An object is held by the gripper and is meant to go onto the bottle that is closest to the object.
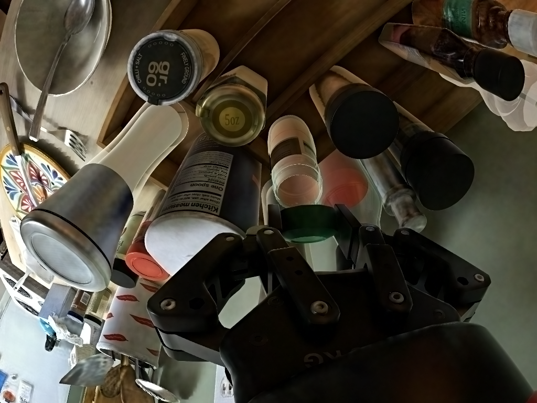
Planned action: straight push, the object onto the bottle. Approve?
Not yet. Tilt the object's back end 4° to the right and 30° nearer to the camera, pivoting on its leading end. Shift the object 3 mm to the left and 3 mm nearer to the camera. Then slide it straight on.
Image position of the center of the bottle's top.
(298, 193)
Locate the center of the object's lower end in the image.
(306, 214)
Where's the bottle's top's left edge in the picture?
(274, 196)
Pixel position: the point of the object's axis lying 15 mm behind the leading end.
(307, 236)
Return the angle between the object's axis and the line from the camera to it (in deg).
74°
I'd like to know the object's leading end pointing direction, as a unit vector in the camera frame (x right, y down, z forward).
[-0.03, -0.94, 0.34]
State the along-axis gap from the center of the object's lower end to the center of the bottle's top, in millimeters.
19 mm
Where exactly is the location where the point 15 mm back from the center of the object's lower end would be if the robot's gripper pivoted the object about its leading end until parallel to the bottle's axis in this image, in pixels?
(308, 230)
